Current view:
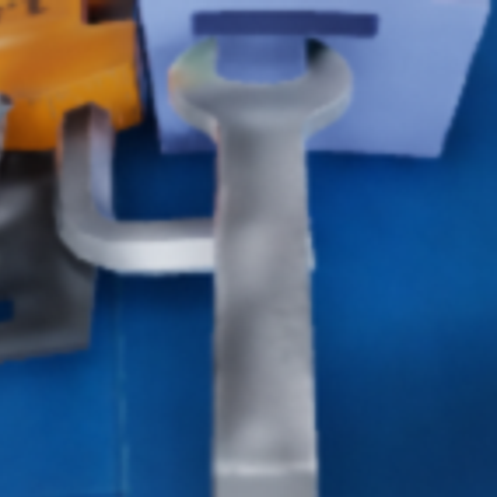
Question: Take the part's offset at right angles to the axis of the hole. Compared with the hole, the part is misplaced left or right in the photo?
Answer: Left
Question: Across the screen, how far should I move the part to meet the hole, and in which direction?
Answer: 4.0 mm to the right
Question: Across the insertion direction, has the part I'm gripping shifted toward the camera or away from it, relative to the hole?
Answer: It has shifted away from the camera.
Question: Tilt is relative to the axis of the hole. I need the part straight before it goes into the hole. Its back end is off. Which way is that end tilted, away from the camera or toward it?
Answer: Toward the camera.
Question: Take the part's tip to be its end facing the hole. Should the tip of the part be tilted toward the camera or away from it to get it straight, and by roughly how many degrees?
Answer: Toward the camera, 7.4°
